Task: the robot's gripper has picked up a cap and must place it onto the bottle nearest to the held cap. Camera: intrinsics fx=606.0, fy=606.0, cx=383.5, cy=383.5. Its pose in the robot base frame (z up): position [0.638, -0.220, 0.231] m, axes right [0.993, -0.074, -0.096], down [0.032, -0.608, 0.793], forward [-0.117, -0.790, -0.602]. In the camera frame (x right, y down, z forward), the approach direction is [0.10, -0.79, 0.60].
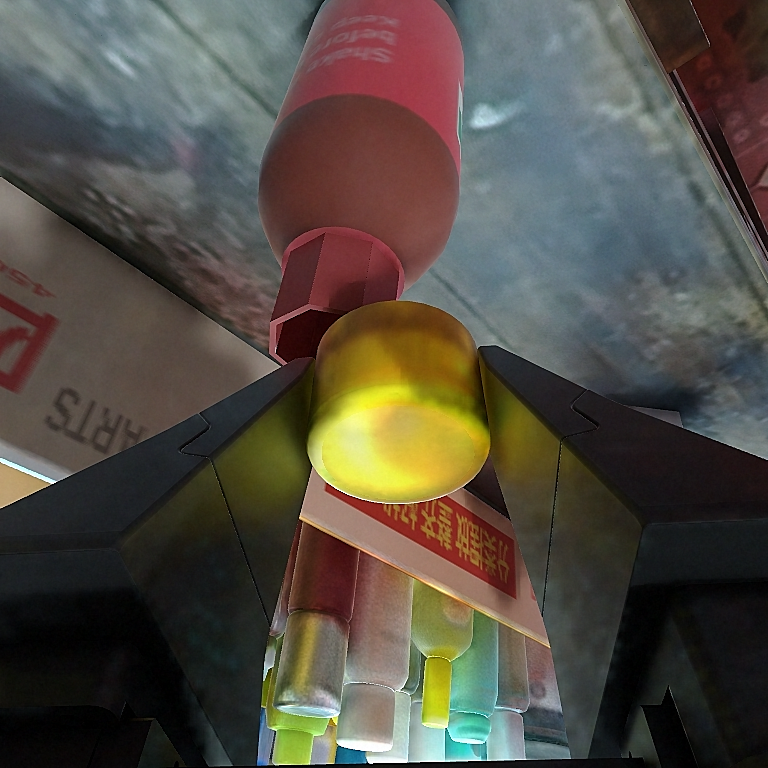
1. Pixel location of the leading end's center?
[397, 358]
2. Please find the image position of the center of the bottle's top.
[328, 349]
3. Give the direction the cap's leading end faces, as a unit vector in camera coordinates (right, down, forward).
[0.01, -0.71, 0.70]
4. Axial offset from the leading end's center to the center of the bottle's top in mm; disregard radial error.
4.9 mm
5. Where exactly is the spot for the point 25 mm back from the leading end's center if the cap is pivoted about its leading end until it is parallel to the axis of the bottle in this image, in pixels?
[386, 460]
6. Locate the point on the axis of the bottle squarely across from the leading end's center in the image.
[325, 365]
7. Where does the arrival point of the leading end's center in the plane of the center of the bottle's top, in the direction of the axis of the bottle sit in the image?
[398, 341]
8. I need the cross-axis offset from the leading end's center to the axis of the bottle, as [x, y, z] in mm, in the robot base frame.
[-16.1, -3.3, 0.0]
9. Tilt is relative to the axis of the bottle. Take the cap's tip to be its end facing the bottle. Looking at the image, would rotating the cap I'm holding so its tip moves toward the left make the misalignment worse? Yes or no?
Yes
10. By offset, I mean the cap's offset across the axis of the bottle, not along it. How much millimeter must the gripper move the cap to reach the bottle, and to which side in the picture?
15.2 mm to the left
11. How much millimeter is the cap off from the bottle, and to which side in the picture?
15.2 mm to the right
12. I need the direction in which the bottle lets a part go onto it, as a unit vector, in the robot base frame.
[0.00, 0.00, -1.00]
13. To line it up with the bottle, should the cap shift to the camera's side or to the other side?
the other side
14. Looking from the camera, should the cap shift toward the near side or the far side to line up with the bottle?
Far side
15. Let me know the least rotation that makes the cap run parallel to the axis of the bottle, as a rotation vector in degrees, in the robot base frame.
[7, -5, 0]
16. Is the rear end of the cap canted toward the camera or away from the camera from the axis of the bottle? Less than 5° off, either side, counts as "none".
toward
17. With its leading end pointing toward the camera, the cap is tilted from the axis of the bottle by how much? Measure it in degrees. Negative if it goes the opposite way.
-8.0
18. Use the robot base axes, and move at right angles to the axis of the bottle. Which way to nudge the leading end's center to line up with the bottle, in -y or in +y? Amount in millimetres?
-y, 3.3 mm
